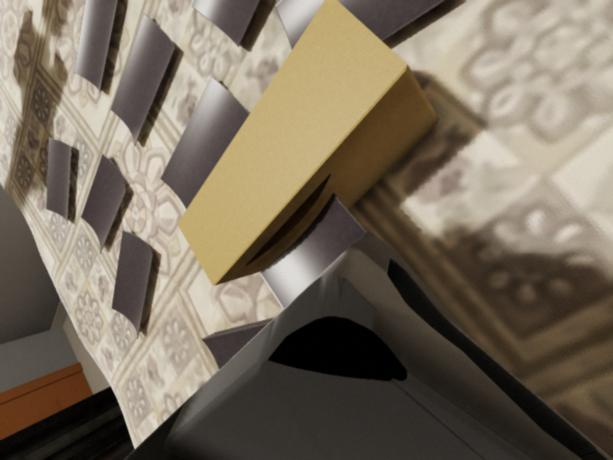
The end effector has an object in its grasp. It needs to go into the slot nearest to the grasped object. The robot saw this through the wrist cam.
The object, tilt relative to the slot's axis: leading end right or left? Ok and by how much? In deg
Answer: Left, 1 degree

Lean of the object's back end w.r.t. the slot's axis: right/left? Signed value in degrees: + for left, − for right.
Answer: -1

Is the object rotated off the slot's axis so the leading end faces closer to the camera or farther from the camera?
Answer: Farther

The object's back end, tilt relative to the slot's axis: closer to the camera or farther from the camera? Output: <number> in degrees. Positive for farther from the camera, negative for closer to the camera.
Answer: -2

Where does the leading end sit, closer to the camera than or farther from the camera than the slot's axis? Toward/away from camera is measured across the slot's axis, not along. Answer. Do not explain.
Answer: Farther

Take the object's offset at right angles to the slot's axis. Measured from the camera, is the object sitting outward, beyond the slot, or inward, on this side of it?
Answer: Outward

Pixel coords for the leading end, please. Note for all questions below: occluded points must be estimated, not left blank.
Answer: (297,236)

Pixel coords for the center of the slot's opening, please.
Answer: (290,224)

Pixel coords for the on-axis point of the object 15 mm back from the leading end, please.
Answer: (319,265)

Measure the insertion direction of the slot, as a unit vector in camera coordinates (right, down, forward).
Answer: [-0.57, -0.77, 0.28]

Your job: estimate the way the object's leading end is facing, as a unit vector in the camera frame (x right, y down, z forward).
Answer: [-0.58, -0.75, 0.32]

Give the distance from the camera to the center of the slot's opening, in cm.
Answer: 11.1 cm

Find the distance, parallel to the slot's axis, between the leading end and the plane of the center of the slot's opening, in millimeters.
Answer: 3 mm

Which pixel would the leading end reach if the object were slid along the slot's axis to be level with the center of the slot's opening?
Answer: (292,229)
